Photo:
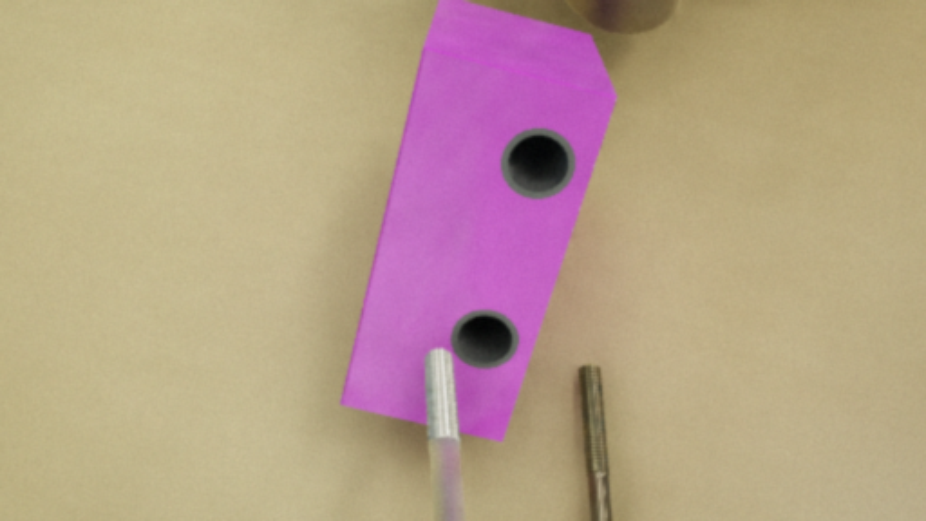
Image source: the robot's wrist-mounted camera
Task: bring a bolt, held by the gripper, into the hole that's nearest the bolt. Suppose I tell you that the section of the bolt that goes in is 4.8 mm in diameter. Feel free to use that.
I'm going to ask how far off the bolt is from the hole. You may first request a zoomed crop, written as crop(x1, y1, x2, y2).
crop(320, 200, 570, 450)
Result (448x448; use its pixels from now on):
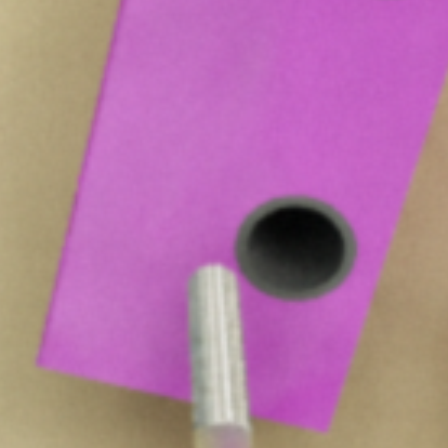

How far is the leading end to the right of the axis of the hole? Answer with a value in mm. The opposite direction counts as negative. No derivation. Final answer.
-7.5

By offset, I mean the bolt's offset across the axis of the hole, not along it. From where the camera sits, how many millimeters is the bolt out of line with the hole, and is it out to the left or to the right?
7.5 mm, to the left

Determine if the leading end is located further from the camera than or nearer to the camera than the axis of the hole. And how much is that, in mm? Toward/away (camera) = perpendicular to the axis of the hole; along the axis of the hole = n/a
2.7 mm further

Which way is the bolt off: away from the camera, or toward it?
away

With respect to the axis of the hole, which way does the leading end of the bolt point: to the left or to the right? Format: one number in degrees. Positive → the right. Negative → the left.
-6

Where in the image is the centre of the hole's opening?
[295, 249]

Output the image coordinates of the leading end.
[212, 283]

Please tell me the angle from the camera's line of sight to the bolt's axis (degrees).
32

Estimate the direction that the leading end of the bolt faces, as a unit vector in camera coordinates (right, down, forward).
[-0.06, -0.44, 0.90]

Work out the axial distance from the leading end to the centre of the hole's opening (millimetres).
2.7

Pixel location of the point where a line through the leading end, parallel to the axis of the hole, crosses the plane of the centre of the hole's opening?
[214, 268]

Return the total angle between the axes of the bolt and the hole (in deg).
6
